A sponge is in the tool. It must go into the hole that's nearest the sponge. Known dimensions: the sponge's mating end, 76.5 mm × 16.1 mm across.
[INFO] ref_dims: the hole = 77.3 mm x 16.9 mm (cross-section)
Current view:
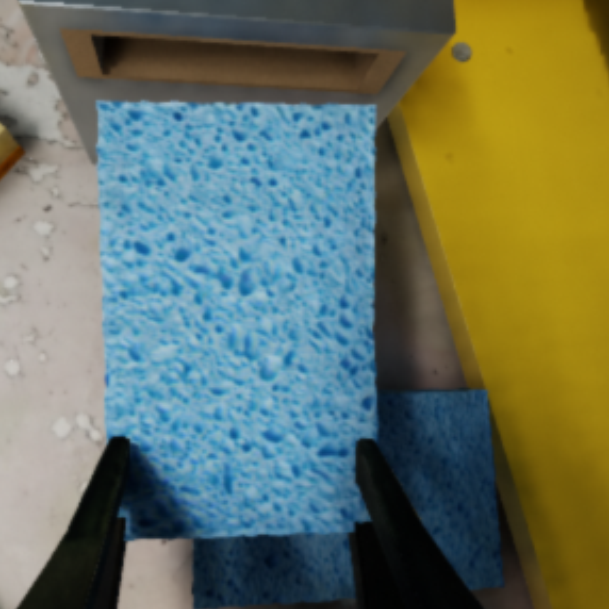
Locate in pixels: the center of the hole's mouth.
[236, 64]
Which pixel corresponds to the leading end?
[236, 111]
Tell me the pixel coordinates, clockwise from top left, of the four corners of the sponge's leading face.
[95, 100], [376, 100], [357, 121], [108, 122]
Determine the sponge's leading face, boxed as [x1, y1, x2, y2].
[95, 100, 376, 122]
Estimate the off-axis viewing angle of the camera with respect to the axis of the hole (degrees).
54.9 deg
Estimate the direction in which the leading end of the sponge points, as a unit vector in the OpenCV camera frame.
[-0.02, -1.00, -0.02]
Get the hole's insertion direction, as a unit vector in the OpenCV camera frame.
[-0.01, -0.99, 0.13]
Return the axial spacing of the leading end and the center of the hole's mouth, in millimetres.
12 mm
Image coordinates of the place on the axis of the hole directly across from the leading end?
[236, 104]
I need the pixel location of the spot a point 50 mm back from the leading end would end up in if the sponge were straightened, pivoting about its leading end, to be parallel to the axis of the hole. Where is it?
[237, 282]
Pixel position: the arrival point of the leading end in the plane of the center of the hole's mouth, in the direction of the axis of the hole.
[235, 73]
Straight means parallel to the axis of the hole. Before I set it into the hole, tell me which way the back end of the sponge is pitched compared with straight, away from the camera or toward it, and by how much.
Away from the camera by 8.9°
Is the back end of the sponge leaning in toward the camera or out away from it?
away
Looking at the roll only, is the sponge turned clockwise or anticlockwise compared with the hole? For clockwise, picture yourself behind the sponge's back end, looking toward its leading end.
anticlockwise
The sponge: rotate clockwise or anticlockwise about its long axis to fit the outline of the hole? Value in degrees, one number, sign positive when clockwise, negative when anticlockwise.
3.8
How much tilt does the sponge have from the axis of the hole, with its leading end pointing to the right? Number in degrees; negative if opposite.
-0.4
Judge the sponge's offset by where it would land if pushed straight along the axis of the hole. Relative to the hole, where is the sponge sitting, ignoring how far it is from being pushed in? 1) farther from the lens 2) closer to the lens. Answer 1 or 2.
1
